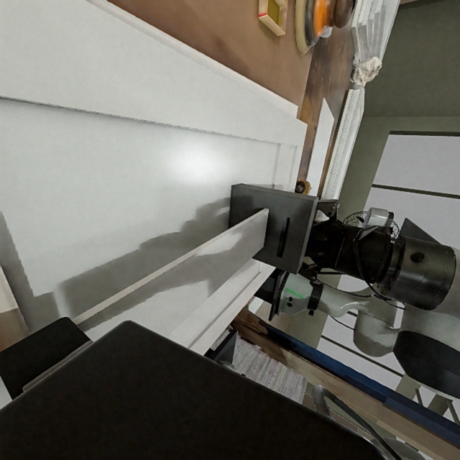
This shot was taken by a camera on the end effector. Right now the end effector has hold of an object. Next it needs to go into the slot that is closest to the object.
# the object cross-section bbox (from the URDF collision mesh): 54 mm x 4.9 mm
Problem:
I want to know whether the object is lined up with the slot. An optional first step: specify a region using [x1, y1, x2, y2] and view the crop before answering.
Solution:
[140, 160, 330, 350]
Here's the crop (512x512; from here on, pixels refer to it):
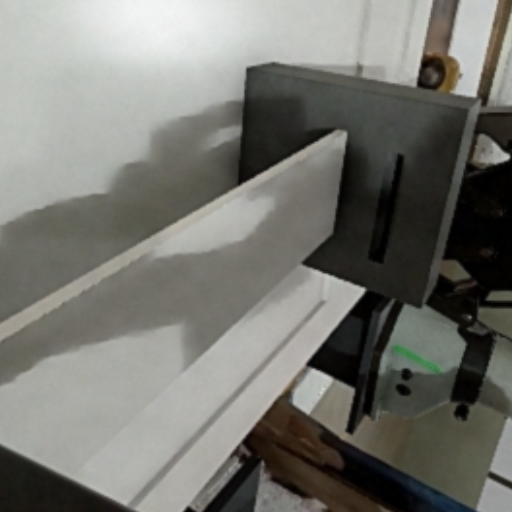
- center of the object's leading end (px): (335,183)
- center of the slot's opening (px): (385,209)
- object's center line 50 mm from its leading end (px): (286,220)
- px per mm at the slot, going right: 2.1
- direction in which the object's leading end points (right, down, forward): [0.54, -0.32, 0.78]
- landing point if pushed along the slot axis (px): (338,181)
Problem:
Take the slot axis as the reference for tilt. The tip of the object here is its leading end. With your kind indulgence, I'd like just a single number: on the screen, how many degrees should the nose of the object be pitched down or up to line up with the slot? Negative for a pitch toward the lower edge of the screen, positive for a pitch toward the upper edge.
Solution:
-2°
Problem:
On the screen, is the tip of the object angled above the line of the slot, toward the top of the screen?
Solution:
Yes
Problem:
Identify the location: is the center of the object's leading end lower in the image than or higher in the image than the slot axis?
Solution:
higher
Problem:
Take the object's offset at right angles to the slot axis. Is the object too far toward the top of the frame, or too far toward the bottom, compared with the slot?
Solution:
Too far toward the top
